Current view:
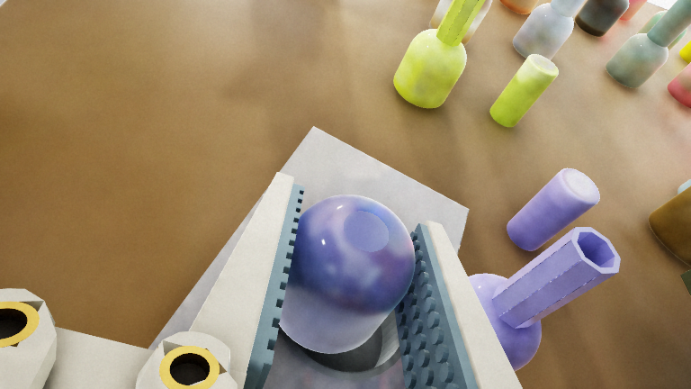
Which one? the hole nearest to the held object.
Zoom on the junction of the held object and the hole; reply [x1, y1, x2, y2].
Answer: [100, 39, 450, 389]
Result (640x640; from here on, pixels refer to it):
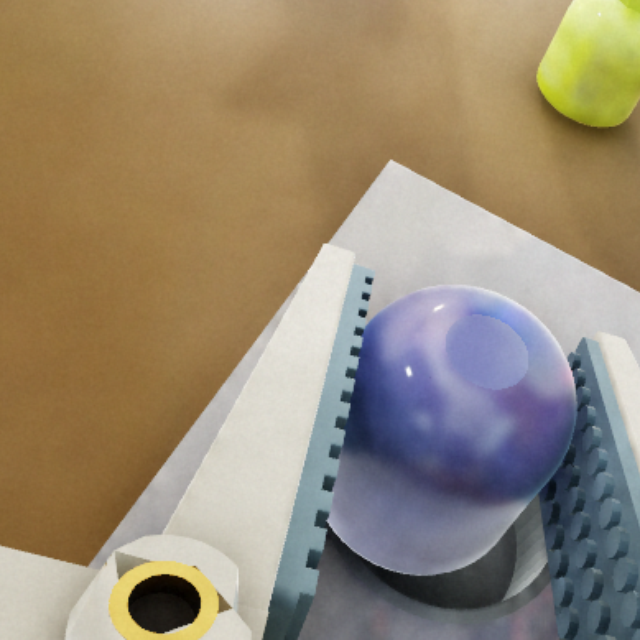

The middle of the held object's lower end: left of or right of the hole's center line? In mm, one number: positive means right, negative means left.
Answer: -6

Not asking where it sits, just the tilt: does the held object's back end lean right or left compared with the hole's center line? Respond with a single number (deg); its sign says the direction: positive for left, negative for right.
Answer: 1
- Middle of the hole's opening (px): [449, 484]
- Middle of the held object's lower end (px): [412, 474]
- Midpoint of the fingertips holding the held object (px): [454, 361]
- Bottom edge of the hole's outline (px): [449, 609]
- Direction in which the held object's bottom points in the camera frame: [-0.30, 0.61, 0.74]
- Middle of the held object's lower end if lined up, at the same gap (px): [453, 478]
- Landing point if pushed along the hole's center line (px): [408, 480]
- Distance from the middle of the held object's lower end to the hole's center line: 6 mm
